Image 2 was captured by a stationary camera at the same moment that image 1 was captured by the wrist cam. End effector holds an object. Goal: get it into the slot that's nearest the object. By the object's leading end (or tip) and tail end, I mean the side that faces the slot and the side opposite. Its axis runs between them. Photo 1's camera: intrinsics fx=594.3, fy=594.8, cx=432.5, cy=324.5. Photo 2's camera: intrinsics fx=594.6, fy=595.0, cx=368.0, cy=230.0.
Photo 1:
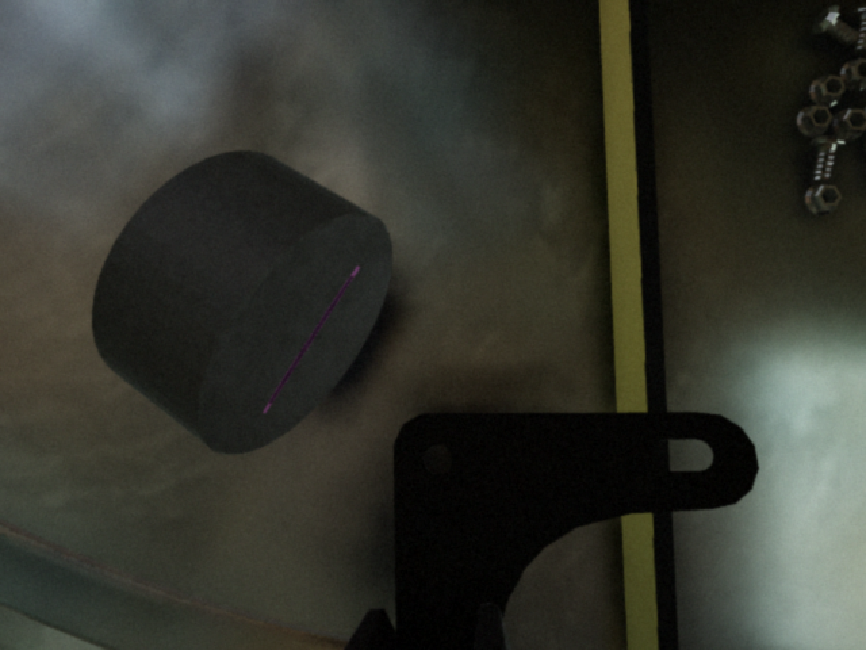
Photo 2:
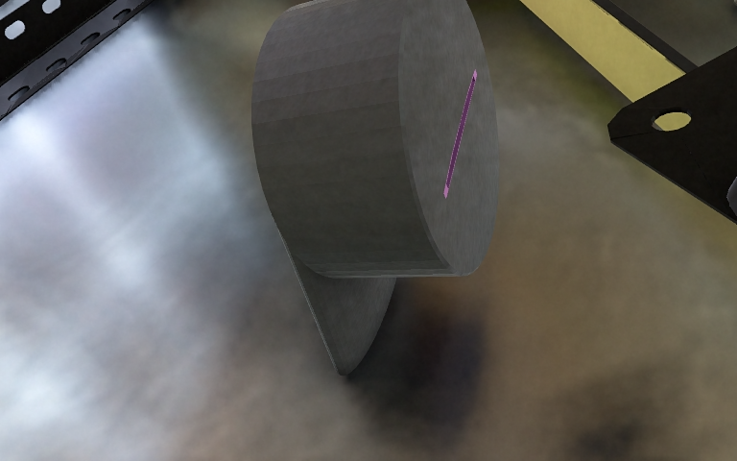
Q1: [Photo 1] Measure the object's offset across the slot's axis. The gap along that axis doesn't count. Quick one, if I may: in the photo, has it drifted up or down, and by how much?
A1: Down, 4.2 mm
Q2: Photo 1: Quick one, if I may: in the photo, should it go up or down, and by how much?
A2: Up, 4.2 mm
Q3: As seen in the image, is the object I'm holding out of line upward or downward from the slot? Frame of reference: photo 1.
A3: downward
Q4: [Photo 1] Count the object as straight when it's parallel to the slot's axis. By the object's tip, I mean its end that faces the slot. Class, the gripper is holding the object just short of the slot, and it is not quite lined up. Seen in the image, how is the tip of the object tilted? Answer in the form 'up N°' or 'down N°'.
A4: up 10.6°
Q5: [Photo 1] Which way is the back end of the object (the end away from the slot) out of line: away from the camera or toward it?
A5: Toward it
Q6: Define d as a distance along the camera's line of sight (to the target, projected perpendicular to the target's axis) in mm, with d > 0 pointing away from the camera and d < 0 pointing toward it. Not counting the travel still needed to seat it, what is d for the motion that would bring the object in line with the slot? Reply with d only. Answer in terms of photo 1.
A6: -1.5
